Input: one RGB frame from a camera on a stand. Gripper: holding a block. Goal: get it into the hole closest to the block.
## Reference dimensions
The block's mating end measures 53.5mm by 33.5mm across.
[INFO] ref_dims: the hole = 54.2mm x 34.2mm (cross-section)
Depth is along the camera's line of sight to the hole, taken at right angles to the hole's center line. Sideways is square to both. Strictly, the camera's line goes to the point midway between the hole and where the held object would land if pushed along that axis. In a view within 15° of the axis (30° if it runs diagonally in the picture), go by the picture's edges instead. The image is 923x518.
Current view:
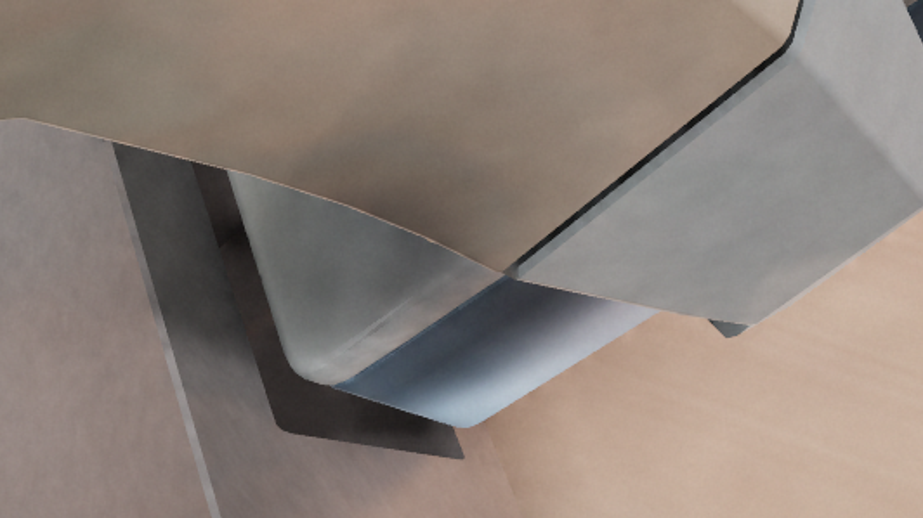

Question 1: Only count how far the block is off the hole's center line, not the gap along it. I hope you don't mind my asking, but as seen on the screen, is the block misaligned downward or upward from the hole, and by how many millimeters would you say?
Upward, 2 mm
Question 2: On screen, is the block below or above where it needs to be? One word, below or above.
above
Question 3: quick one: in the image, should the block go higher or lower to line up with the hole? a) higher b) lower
b
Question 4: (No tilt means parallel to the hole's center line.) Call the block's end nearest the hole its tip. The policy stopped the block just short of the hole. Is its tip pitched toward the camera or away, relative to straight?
Its tip is pitched toward the camera.
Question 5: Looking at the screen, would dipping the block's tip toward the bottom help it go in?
Yes
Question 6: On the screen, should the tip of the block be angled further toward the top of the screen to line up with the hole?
No
